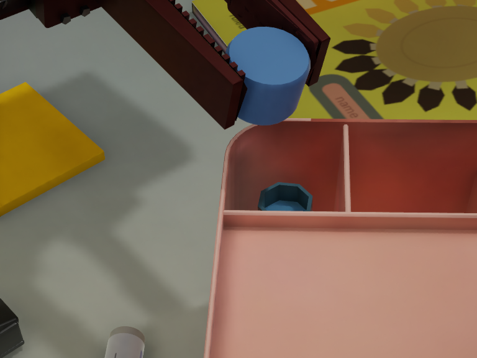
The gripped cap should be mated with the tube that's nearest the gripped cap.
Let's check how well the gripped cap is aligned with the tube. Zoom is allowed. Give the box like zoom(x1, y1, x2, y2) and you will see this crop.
zoom(150, 20, 410, 280)
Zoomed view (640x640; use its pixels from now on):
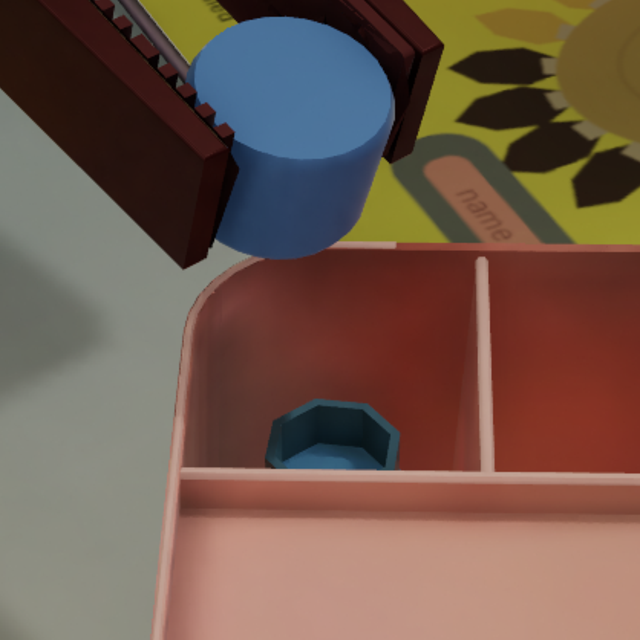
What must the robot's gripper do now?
Swing the gripped cap's top 9° to the left and 9° away from the viewer, pivoting on its leading end. Shift the gripped cap 9.1 mm to the right and 4.4 mm toward the viewer. Then slide it straight on.
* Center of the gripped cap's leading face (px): (270, 193)
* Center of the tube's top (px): (332, 444)
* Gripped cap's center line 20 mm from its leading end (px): (291, 91)
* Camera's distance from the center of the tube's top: 34.7 cm
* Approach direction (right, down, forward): [0.02, 0.72, 0.69]
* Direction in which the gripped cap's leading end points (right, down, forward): [-0.12, 0.60, 0.79]
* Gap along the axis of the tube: 44.8 mm
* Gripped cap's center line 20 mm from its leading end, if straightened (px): (269, 75)
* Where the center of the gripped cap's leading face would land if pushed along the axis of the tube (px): (272, 424)
